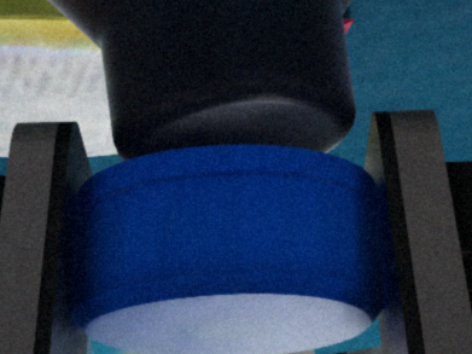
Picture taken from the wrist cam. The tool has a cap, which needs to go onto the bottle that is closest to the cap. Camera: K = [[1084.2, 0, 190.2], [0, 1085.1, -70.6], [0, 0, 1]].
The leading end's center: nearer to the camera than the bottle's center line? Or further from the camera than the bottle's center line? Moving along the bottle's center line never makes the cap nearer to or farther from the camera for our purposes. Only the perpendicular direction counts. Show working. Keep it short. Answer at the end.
Leading end at (225, 195), bottle at (237, 144)
Gap along the axis ≈ 3.7 mm
Pushed straight on, it lands at (221, 165)
Its miss has a component of 18.5 px further from the camera
Scale that way ≈ 3.11 px/mm
Offset = 18.5 / 3.11 = 5.9 mm
Answer: further
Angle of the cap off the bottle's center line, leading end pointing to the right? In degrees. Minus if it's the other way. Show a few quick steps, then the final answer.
Leading end at (225, 195)
10 mm back along its center line: (229, 283)
If it were straight, that would be at (237, 283)
The difference has a component of 8.3 px to the left
At about 9.02 px/mm, that's 8.3 / 9.02 = 0.9 mm
Its rear end leans asin(0.9 / 10) = 5° that way, so its leading end points to the right
Answer: 5
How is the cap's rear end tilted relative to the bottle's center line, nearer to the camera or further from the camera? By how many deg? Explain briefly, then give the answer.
Leading end at (225, 195)
10 mm back along its center line: (229, 283)
If it were straight, that would be at (237, 283)
The difference has a component of 0.3 px nearer to the camera
At about 2.34 px/mm, that's 0.3 / 2.34 = 0.1 mm
Its rear end leans asin(0.1 / 10) = 1° that way, so its leading end points further from the camera
Answer: nearer, 1°
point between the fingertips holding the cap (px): (226, 199)
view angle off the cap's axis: 71°
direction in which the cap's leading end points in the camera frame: [-0.02, -0.84, 0.55]
